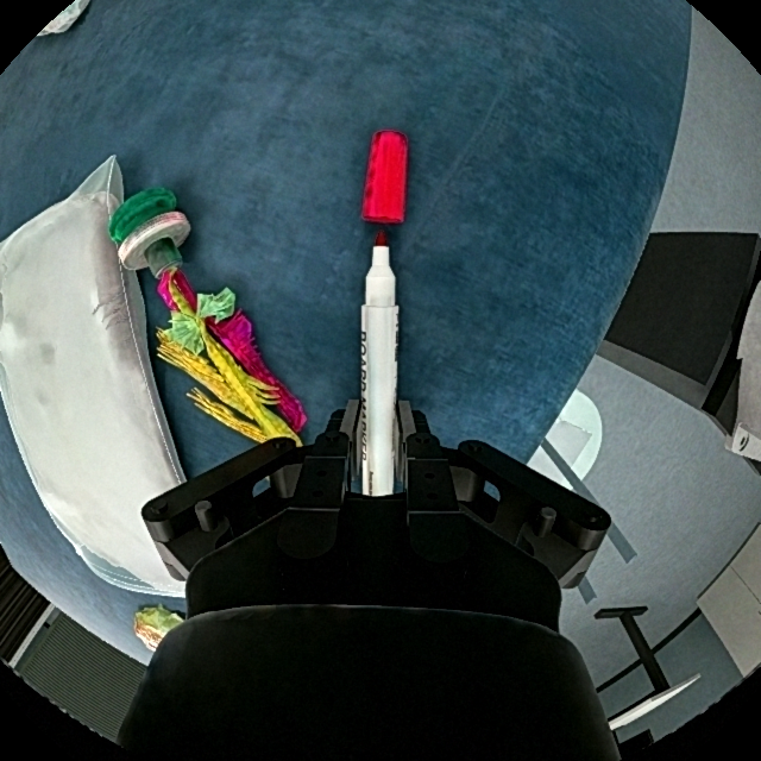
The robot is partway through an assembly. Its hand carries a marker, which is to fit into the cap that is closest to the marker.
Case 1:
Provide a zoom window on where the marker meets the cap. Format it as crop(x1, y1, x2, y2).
crop(330, 170, 450, 290)
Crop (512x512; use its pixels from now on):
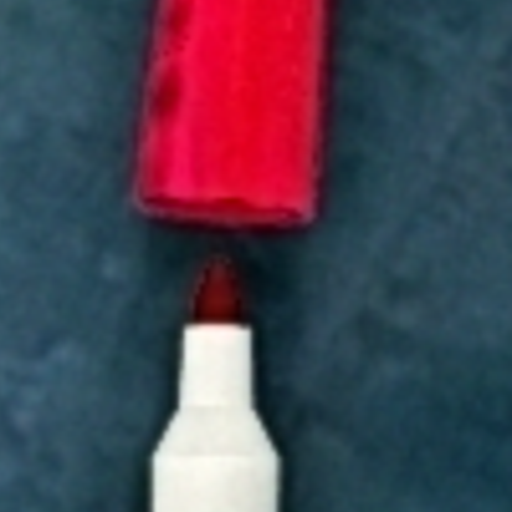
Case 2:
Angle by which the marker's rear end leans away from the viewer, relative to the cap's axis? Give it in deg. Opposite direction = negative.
-2
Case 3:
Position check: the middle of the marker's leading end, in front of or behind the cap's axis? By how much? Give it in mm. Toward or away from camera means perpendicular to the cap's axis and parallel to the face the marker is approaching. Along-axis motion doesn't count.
Unclear from this view: probably between 13.0 mm in front and 2.0 mm behind. A closer look or another angle would help.
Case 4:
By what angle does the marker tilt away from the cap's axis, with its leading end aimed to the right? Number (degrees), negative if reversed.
-4
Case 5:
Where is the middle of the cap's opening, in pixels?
(224, 211)
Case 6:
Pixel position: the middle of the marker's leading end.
(218, 259)
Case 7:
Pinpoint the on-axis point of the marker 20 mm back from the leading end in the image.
(215, 457)
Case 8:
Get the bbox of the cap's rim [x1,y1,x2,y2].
[158, 200, 290, 222]
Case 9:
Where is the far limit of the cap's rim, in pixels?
(223, 220)
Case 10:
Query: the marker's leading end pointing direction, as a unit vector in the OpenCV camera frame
[0.01, -0.95, -0.30]
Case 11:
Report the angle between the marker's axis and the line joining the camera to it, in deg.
82 degrees
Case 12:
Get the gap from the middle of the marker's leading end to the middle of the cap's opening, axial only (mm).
5.0 mm
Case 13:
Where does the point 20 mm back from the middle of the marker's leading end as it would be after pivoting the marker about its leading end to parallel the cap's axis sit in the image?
(200, 457)
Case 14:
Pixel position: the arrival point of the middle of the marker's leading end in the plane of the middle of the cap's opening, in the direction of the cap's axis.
(222, 211)
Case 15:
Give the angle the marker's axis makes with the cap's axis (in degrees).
4 degrees
